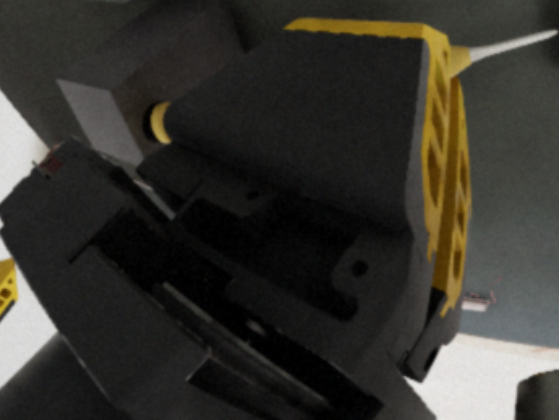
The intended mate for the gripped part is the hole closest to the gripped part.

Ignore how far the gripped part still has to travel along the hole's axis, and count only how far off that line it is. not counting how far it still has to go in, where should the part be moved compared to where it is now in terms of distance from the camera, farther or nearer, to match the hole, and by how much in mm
farther, 2.7 mm
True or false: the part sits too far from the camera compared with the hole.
False
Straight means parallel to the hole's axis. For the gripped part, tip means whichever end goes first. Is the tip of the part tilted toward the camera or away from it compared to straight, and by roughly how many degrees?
Toward the camera, 3.9°
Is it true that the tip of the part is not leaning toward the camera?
No
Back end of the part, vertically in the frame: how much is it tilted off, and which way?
19.5°, up
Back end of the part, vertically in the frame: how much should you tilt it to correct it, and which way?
19.5°, down
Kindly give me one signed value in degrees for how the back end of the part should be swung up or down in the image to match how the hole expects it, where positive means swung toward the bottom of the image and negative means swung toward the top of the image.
+19.5°
